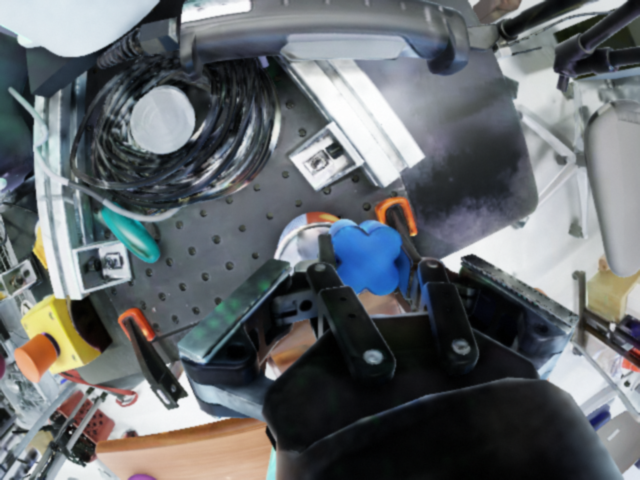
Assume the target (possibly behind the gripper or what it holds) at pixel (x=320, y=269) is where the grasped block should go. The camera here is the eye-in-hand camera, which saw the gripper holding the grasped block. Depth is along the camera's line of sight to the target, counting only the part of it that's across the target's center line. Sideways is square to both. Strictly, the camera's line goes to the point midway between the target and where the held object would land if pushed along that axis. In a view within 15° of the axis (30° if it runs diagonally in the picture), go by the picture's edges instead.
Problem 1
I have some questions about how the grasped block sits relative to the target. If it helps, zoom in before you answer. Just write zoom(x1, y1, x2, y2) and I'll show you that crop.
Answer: zoom(250, 110, 480, 340)
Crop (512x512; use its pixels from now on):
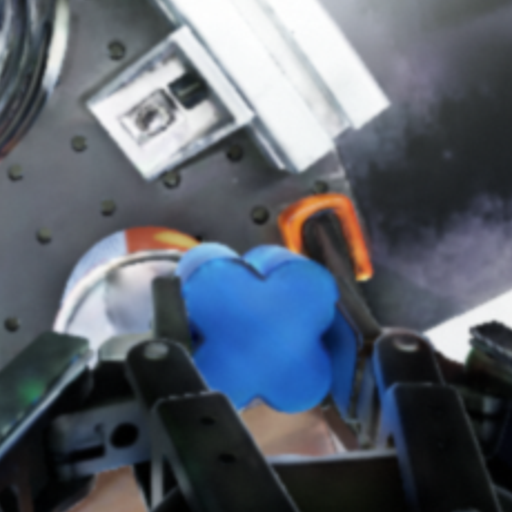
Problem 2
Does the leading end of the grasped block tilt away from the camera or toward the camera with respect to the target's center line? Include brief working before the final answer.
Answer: If it were straight, the grasped block would be seen about 18° from end-on
It's seen about 13° from end-on
Its tail end leans 18 - 13 = 5° toward the camera, so its leading end points away from the camera
Final answer: Away
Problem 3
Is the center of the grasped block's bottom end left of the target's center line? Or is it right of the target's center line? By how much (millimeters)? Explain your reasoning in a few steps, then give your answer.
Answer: Leading end at [238, 307], target at [157, 356]
Gap along the axis ≈ 7.5 mm
Pushed straight in, it lands at [233, 301]
Its miss has a component of 91.6 px right
Scale that way ≈ 3.37 px/mm
Offset = 91.6 / 3.37 = 27.2 mm
Final answer: Right, 27.2 mm
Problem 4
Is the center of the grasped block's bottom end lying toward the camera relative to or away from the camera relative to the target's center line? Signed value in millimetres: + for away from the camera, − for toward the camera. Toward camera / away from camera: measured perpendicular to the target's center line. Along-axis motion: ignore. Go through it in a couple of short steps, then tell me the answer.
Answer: Leading end at [238, 307], target at [157, 356]
Gap along the axis ≈ 7.5 mm
Pushed straight in, it lands at [233, 301]
Its miss has a component of 17.7 px toward the camera
Scale that way ≈ 3.2 px/mm
Offset = 17.7 / 3.2 = 5.5 mm
Final answer: -5.5
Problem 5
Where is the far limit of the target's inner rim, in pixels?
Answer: [196, 434]
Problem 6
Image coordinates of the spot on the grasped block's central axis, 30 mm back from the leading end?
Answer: [254, 329]
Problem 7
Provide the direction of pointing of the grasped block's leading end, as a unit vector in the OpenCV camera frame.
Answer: [-0.01, -0.15, 0.99]
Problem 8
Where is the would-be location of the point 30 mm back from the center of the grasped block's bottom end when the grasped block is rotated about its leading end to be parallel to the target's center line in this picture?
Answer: [261, 338]
